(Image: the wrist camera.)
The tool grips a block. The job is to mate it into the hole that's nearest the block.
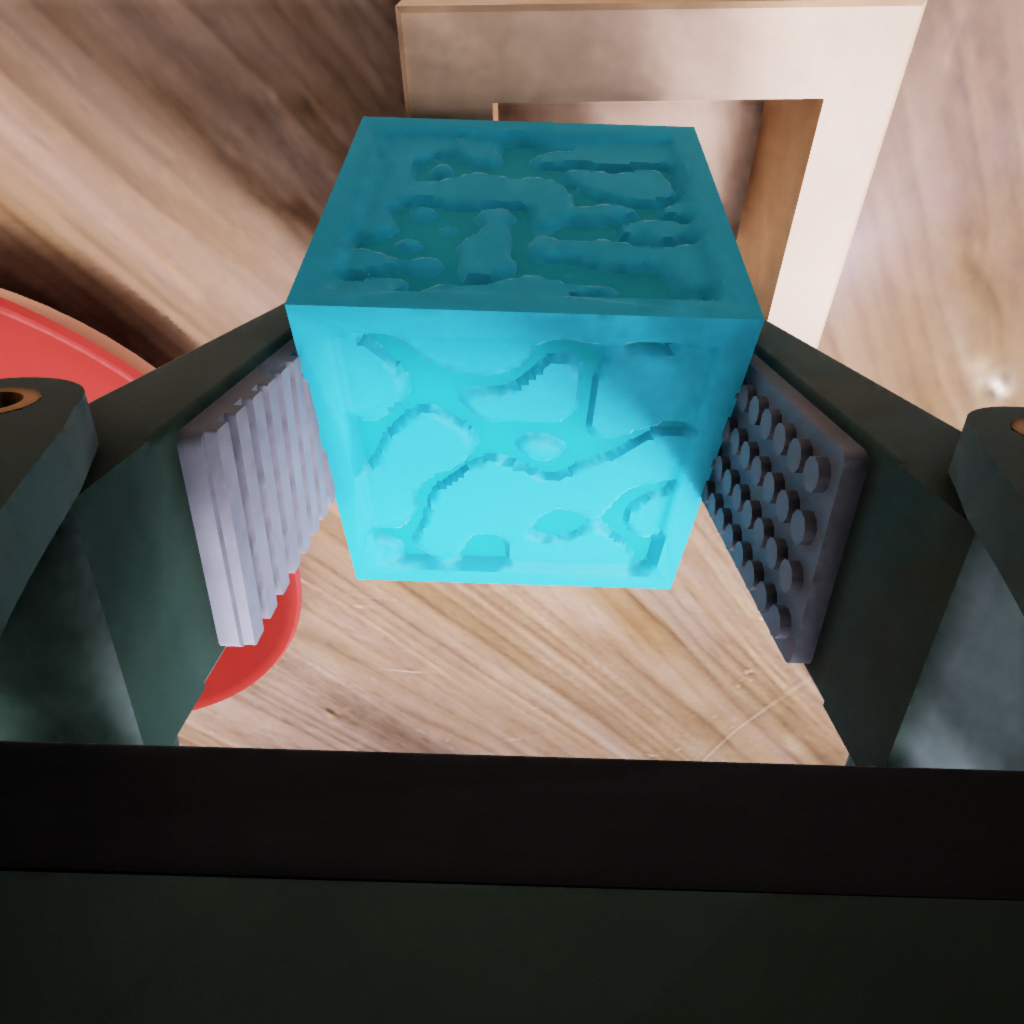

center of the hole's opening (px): (639, 263)
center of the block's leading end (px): (523, 272)
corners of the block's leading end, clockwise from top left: (363, 116), (694, 127), (640, 386), (397, 379)
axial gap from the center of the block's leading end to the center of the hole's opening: 6 mm
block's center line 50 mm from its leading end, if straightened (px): (524, 438)
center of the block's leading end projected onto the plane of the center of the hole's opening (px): (523, 259)
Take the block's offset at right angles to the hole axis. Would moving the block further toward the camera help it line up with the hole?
No
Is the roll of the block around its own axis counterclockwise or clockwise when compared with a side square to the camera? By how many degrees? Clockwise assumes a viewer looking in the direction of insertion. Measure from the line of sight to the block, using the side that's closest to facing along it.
clockwise, 1°
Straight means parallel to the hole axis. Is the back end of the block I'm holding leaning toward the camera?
No.
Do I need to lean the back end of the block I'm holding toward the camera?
Yes.
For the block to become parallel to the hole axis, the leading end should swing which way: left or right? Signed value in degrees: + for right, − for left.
-2
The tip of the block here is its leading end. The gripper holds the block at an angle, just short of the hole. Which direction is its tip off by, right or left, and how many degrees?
Right, 2 degrees
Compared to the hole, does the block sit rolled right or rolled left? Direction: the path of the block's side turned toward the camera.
right
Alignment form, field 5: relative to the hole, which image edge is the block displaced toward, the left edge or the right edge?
Left edge
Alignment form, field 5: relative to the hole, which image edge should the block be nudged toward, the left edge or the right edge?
Right edge
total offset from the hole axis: 22 mm
